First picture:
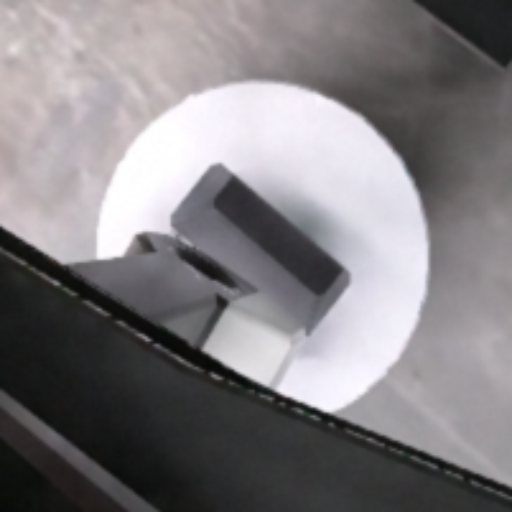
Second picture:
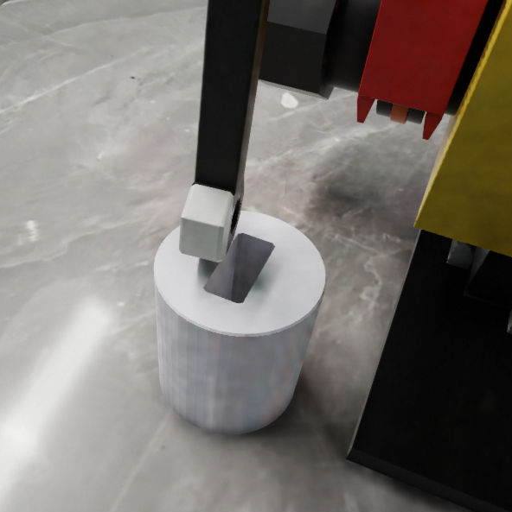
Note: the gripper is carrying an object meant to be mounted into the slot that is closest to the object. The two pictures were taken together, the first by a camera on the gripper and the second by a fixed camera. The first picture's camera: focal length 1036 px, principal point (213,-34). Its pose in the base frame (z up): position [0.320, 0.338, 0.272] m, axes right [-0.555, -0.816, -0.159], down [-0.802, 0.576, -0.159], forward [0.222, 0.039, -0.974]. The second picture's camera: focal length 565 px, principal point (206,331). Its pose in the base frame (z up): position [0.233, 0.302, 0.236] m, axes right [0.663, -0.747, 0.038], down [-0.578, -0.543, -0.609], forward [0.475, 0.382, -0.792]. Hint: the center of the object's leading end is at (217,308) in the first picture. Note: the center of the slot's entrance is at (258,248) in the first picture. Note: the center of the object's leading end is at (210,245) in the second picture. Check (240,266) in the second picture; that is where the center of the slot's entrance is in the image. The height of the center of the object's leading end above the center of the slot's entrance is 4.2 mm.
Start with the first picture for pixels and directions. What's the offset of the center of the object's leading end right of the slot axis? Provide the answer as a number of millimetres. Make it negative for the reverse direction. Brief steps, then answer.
Leading end at (217,308), slot at (258,248)
Gap along the axis ≈ 4.2 mm
Pushed straight in, it lands at (222,303)
Its miss has a component of 36.9 px left
Scale that way ≈ 7.57 px/mm
Offset = 36.9 / 7.57 = 4.9 mm
So: -4.9

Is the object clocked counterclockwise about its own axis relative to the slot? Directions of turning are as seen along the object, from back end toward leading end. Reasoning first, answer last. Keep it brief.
Across its leading end, its midline runs from (171,277) to (264,340)
Matched to the slot, that would run from (176,270) to (259,347)
So it's rolled about 9° counterclockwise
So: yes

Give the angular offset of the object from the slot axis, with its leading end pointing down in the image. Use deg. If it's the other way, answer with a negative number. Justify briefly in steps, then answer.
Leading end at (217,308)
10 mm back along its center line: (197,315)
If it were straight, that would be at (204,322)
The difference has a component of 6.0 px up in the image
At about 8.86 px/mm, that's 6.0 / 8.86 = 0.7 mm
Its back end leans asin(0.7 / 10) = 4° that way, so its leading end points down in the image
So: +4

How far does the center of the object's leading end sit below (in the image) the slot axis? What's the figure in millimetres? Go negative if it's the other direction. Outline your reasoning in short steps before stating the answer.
Leading end at (217,308), slot at (258,248)
Gap along the axis ≈ 4.2 mm
Pushed straight in, it lands at (222,303)
Its miss has a component of 55.1 px down in the image
Scale that way ≈ 7.9 px/mm
Offset = 55.1 / 7.9 = 7.0 mm
So: +7.0
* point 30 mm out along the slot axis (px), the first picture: (225,279)
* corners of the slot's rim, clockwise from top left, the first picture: (215,158), (355,277), (303,342), (165,221)
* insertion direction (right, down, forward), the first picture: [0.16, 0.16, 0.97]
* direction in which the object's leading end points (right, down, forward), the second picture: [-0.08, 0.68, 0.73]
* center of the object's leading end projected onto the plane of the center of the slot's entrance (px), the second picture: (209,257)

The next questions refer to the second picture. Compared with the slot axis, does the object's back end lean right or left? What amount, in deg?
2 degrees right

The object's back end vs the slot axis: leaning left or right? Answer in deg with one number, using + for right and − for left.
+2

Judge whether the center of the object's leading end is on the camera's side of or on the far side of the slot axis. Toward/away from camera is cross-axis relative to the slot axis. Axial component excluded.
far side
